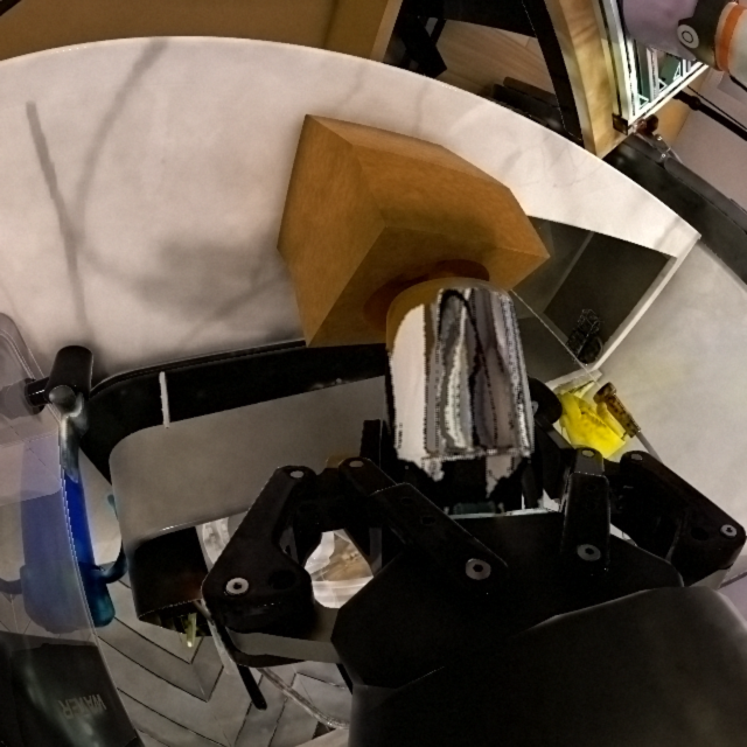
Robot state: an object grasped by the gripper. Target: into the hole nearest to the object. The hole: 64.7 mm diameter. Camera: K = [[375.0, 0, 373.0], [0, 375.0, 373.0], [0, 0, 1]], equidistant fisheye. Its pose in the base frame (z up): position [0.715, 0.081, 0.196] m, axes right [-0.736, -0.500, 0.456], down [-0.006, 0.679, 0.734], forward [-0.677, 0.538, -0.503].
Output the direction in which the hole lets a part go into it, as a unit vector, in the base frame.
[0.00, -0.33, -0.94]

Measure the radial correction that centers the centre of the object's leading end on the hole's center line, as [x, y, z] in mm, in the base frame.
[0.1, 10.3, -3.6]

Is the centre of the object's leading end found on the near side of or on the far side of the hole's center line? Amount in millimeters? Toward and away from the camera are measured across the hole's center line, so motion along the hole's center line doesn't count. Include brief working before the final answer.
Leading end at [450, 303], hole at [427, 300]
Gap along the axis ≈ 8.4 mm
Pushed straight in, it lands at [443, 288]
Its miss has a component of 5.1 px to the near side
Scale that way ≈ 0.92 px/mm
Offset = 5.1 / 0.92 = 5.5 mm
So: Near side, 5.5 mm

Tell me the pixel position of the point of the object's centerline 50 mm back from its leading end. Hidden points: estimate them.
[457, 413]

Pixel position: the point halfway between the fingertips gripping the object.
[451, 431]

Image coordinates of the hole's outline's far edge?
[437, 322]

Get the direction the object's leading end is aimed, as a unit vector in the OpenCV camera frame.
[-0.01, -0.97, 0.26]

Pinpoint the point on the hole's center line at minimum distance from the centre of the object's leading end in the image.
[432, 315]
